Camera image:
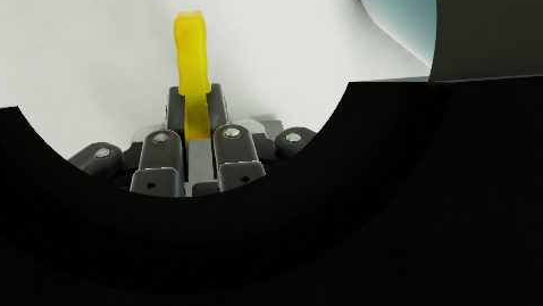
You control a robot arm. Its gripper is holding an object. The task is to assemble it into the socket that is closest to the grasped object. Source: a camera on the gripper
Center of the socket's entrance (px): (209, 193)
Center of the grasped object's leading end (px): (198, 134)
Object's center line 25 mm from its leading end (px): (194, 81)
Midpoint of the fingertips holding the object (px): (195, 107)
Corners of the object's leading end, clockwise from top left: (186, 127), (211, 126), (211, 141), (185, 142)
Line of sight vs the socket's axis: 50°
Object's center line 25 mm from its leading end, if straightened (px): (194, 81)
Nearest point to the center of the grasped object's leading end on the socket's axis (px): (204, 129)
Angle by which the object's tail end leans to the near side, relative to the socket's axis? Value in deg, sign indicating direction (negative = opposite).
0
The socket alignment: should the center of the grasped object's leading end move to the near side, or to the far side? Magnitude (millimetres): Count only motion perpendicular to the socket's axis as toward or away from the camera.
3.5 mm to the far side
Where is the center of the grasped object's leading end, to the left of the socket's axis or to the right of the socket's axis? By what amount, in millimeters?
2.5 mm left
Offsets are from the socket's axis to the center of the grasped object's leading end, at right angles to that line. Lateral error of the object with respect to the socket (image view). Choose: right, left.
Left
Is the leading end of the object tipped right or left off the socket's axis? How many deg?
0°
